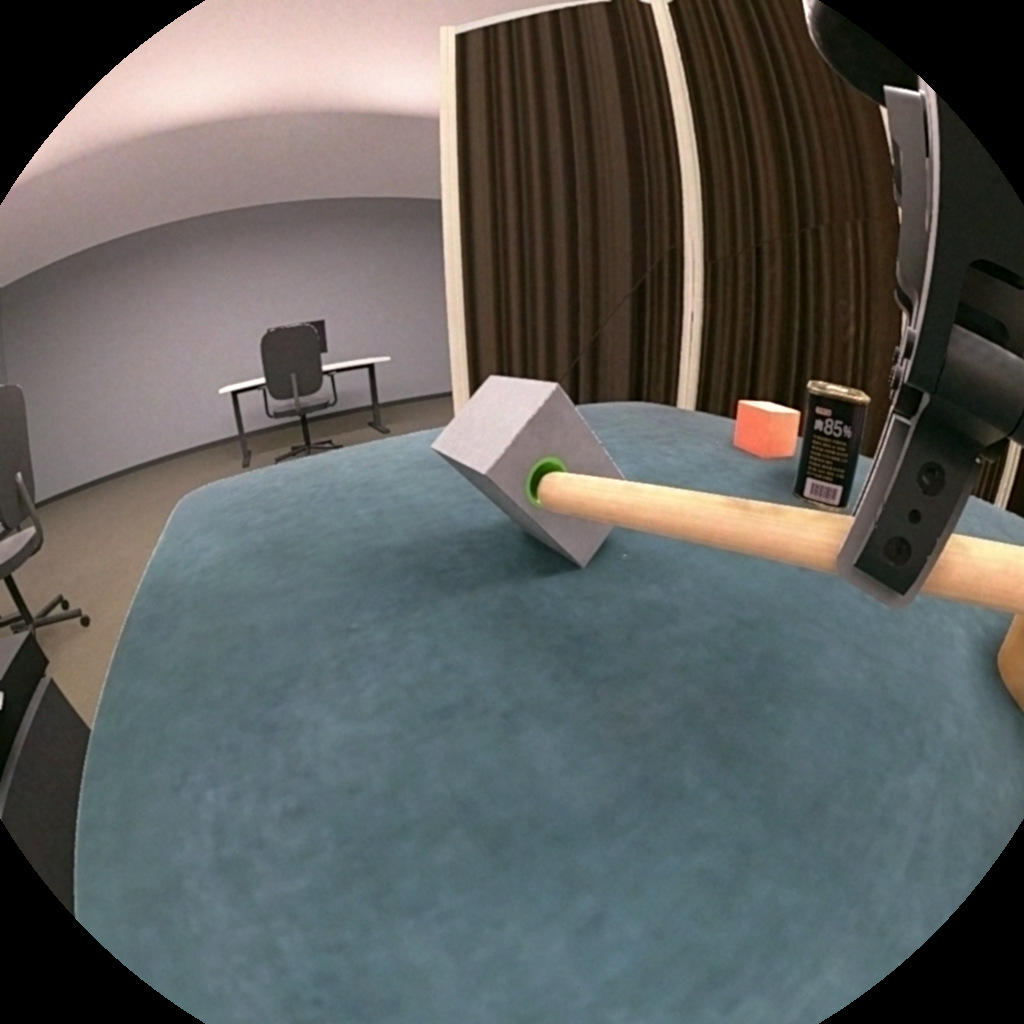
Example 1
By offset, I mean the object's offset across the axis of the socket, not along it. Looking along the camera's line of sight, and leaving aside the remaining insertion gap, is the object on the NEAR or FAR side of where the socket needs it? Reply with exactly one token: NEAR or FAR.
NEAR

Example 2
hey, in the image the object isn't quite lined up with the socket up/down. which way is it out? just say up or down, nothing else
down

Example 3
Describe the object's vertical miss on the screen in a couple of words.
Too far down

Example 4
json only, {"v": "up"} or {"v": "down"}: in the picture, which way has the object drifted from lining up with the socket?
{"v": "down"}

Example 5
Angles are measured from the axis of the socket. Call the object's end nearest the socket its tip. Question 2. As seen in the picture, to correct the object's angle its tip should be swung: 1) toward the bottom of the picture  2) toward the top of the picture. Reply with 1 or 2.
2

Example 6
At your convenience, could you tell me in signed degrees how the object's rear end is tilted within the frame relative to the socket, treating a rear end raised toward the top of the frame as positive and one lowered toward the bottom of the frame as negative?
+11°

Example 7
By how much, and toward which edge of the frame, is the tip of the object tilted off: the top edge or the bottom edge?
11° toward the bottom edge
